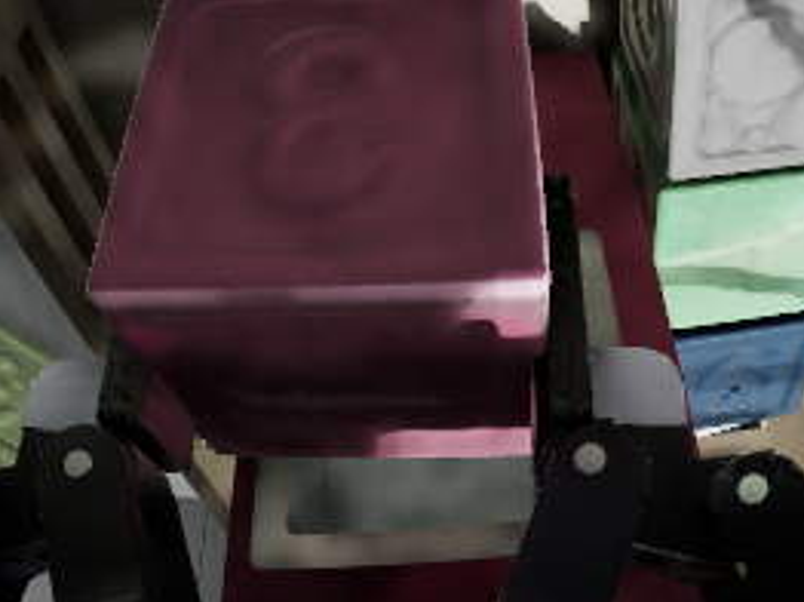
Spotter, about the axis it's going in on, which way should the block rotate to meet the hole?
Counterclockwise
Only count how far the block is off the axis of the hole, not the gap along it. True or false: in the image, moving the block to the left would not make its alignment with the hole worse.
False
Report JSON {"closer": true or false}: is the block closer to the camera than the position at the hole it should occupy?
{"closer": false}
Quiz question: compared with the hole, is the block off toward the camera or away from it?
Away from it
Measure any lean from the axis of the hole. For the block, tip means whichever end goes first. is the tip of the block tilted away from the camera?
yes
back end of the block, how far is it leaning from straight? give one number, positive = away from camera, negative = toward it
-8°
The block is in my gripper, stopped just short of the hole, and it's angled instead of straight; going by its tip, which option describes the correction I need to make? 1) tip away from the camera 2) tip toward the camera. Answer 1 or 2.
2
